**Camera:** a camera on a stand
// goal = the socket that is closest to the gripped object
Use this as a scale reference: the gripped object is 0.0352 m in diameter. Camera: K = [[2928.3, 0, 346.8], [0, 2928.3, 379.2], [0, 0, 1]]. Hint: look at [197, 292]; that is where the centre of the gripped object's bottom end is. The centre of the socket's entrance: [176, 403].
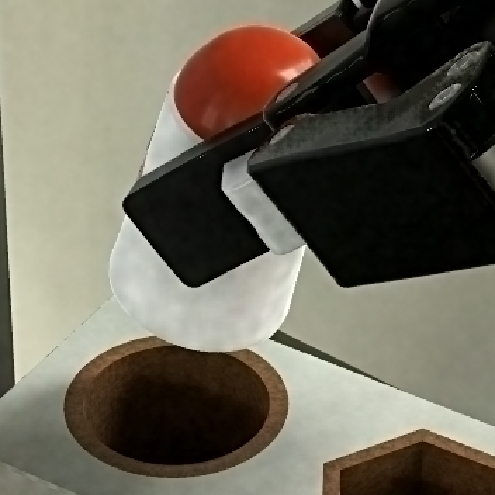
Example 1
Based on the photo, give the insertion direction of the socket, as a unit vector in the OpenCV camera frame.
[-0.01, 0.77, 0.64]

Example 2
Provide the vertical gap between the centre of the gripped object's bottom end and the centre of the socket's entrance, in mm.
25.1 mm

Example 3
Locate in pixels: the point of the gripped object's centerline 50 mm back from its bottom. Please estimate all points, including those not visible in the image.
[259, 92]

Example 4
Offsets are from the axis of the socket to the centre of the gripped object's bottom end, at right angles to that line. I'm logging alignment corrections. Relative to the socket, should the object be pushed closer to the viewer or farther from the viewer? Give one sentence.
It should be pushed closer to the viewer.

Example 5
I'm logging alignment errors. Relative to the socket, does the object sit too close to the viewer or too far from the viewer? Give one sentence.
It sits too far from the viewer.

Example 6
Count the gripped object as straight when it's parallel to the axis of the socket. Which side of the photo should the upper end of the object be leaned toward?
The left.

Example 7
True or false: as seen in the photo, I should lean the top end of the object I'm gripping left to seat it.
True

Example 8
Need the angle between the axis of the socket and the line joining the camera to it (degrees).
50°

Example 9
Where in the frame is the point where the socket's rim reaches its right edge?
[269, 400]

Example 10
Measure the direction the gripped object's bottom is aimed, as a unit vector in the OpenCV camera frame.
[-0.26, 0.69, 0.67]

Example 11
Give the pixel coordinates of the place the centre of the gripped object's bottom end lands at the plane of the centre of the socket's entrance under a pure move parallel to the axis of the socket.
[199, 393]

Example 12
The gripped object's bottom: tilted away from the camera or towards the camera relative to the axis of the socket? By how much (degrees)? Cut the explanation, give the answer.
away, 6°

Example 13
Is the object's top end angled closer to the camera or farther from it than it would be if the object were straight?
It's angled closer to the camera.

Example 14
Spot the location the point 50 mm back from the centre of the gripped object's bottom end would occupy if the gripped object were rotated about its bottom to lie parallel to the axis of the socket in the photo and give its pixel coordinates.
[191, 71]
